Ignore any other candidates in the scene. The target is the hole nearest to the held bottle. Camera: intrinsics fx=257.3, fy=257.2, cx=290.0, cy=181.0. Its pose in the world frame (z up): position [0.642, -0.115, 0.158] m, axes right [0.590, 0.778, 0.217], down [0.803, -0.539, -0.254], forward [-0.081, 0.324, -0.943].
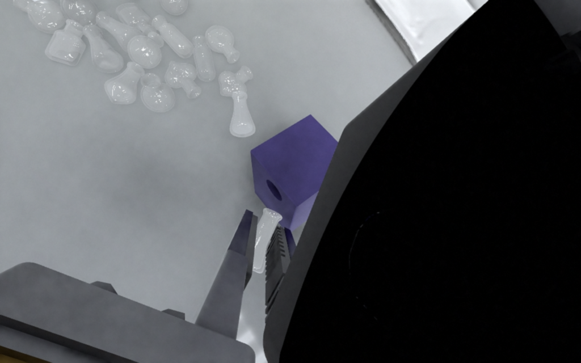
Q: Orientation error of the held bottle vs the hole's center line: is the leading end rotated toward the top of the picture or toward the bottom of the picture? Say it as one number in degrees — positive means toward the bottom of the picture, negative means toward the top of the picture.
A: -27
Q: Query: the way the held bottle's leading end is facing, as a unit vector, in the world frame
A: [-0.45, 0.89, -0.05]
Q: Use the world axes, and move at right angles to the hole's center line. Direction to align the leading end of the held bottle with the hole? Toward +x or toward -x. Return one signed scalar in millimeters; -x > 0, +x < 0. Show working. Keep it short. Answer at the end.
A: Move toward the bottom of the picture ≈ -8.7 mm, along [1.00, 0.00, -0.06]
Move away from the viewer ≈ -8.3 mm, along [-0.06, 0.00, -1.00]
x: -8.7 × 1.0 + -8.3 × -0.06 = -8.2 mm
=> 8.2
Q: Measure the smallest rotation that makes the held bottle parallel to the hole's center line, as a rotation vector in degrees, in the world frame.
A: [3, 0, -27]
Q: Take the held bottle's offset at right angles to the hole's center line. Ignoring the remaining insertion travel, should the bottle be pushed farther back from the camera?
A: No.
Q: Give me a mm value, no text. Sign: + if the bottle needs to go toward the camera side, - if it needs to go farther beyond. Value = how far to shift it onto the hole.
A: 8.3
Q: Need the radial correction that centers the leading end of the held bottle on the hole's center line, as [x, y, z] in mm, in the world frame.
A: [-8.2, 0.0, 8.8]
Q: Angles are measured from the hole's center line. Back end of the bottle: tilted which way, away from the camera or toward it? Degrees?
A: Toward the camera, 5°
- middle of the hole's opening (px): (274, 190)
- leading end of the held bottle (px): (273, 212)
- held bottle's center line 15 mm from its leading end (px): (259, 240)
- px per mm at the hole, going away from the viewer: 0.5
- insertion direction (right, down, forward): [0.78, -0.54, 0.32]
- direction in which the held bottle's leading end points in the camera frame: [0.42, -0.83, 0.37]
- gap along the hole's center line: 4.6 mm
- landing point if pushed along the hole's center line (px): (280, 207)
